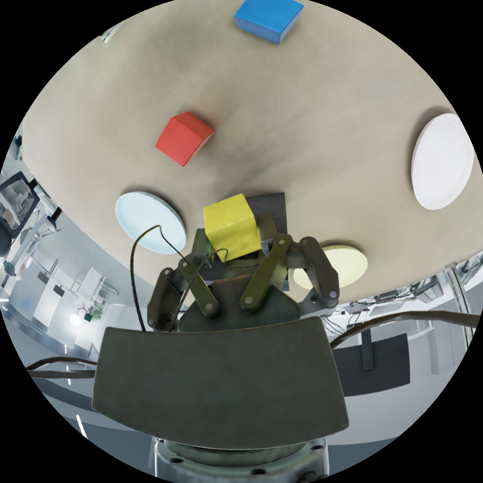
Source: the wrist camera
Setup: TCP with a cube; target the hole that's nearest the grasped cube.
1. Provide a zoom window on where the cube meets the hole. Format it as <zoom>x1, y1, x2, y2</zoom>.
<zoom>210, 180, 310, 280</zoom>
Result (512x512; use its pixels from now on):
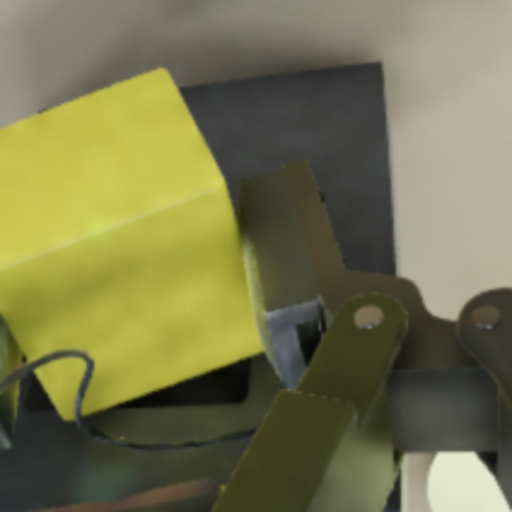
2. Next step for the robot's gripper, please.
Turn the cube 22° clockwise, as seen from its back end. Then guide it straight in.
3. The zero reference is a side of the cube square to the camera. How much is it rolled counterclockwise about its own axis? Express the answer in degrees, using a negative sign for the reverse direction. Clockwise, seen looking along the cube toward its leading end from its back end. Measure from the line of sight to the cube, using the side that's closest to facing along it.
-4
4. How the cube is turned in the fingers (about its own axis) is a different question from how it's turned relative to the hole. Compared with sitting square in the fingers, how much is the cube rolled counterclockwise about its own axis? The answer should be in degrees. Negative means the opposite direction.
10
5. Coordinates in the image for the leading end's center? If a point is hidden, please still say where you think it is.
[145, 317]
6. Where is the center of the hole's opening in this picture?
[148, 319]
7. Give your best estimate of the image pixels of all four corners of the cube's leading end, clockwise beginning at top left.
[38, 288], [214, 222], [273, 351], [65, 427]
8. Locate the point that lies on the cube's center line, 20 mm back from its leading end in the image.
[120, 258]
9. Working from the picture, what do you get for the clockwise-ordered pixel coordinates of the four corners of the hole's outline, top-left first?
[70, 252], [264, 232], [247, 403], [22, 412]
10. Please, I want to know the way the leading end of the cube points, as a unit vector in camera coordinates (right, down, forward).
[0.27, 0.67, 0.70]
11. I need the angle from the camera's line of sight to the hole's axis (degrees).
46
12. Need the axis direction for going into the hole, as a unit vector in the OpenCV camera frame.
[0.27, 0.66, 0.70]
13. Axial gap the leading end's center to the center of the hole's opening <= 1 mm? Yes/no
yes
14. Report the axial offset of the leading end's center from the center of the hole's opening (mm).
0.5
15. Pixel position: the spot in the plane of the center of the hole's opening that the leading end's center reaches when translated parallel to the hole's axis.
[146, 318]
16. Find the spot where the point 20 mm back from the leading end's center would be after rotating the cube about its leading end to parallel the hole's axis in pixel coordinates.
[120, 258]
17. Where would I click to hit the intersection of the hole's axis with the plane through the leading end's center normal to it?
[147, 317]
